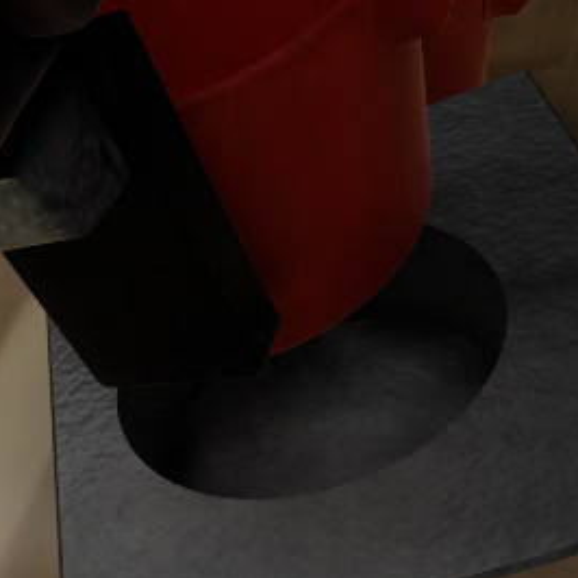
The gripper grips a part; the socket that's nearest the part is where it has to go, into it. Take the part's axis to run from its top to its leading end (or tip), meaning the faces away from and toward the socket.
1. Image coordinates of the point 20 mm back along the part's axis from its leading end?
(192, 95)
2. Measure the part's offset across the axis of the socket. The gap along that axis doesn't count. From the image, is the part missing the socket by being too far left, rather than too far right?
Yes
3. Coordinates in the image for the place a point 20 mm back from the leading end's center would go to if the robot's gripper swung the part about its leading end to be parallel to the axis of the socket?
(187, 89)
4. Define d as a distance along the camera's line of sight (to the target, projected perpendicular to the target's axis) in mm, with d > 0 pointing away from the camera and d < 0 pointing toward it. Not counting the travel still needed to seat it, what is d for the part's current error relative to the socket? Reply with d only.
10.6
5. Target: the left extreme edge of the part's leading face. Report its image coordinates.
(62, 299)
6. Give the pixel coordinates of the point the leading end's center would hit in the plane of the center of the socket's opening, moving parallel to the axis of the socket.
(262, 308)
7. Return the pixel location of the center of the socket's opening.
(301, 346)
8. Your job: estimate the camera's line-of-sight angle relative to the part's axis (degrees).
52.7
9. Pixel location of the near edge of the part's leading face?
(277, 362)
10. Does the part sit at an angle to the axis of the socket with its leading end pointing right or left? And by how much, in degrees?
1.0 deg left
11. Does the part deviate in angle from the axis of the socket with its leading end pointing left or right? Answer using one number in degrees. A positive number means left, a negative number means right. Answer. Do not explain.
1.0
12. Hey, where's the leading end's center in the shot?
(237, 234)
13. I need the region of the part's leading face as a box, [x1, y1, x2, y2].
[62, 110, 429, 378]
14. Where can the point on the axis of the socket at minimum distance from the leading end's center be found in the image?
(277, 270)
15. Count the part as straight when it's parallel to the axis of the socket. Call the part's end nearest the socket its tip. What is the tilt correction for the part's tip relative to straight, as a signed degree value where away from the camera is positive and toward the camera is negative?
-4.7°
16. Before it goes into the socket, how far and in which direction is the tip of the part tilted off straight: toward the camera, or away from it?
4.7° away from the camera
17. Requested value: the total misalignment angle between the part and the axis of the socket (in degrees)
4.8
